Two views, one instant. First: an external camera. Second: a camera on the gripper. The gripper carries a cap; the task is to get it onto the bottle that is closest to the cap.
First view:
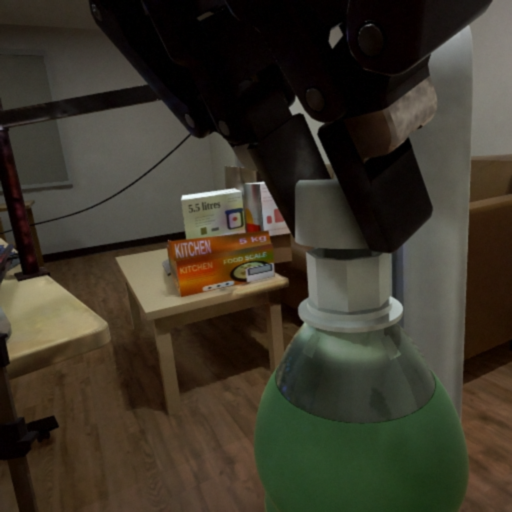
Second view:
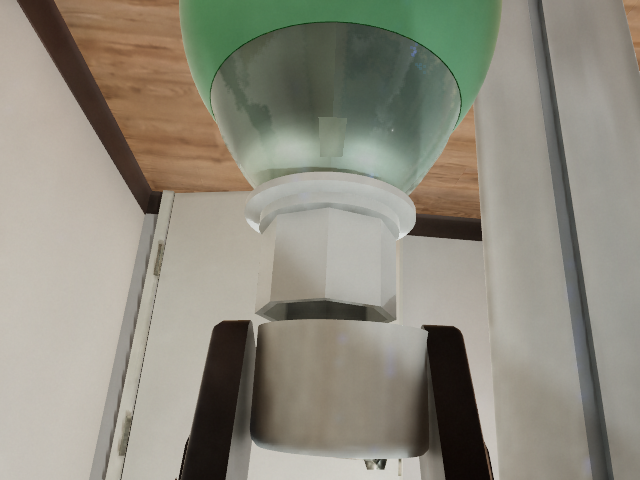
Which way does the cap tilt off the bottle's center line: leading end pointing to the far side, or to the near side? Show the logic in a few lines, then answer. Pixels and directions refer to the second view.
Leading end at (343, 332)
10 mm back along its center line: (341, 391)
If it were straight, that would be at (340, 390)
The difference has a component of 0.5 px to the far side
At about 0.59 px/mm, that's 0.5 / 0.59 = 0.8 mm
Its rear end leans asin(0.8 / 10) = 5° that way, so its leading end points to the near side
=> Near side
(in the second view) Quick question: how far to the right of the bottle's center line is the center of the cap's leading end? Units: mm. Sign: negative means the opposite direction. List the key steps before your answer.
Leading end at (343, 332), bottle at (325, 317)
Gap along the axis ≈ 2.0 mm
Pushed straight on, it lands at (343, 320)
Its miss has a component of 18.4 px right
Scale that way ≈ 5.67 px/mm
Offset = 18.4 / 5.67 = 3.2 mm
=> 3.2
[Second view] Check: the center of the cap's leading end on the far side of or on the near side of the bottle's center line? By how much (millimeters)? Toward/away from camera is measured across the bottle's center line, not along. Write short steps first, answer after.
The second view: leading end at (343, 332), bottle at (325, 317)
The first view: leading end at (343, 240), bottle at (346, 249)
Let g be the gap along the axis, d the offset away from the second view's camera, and s the offset to the right in the second view
s ≈ 3.2 mm
In the second view it looks 2.4 mm out along the axis: 0.97 g + 0.23 d = 2.4
In the first view it looks -0.9 mm across the axis (right is positive): 0.71 d - 0.7 s = -0.9
Solving: g = 2.0 mm, d = 1.9 mm
=> 1.9 mm to the far side
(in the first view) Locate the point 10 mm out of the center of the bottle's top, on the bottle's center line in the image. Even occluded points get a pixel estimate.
(345, 217)
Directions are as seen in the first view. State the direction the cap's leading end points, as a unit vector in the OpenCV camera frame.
[0.02, 0.98, 0.19]
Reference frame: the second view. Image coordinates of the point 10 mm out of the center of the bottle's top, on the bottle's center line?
(322, 376)
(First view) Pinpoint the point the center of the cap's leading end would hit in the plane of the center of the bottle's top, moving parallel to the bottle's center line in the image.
(343, 247)
